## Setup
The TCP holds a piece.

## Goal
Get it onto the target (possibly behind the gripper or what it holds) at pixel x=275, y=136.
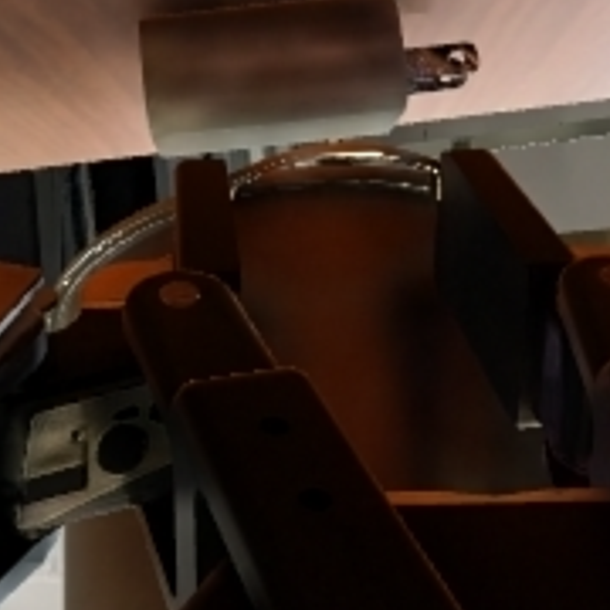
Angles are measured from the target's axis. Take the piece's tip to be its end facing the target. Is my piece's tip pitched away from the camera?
Yes.
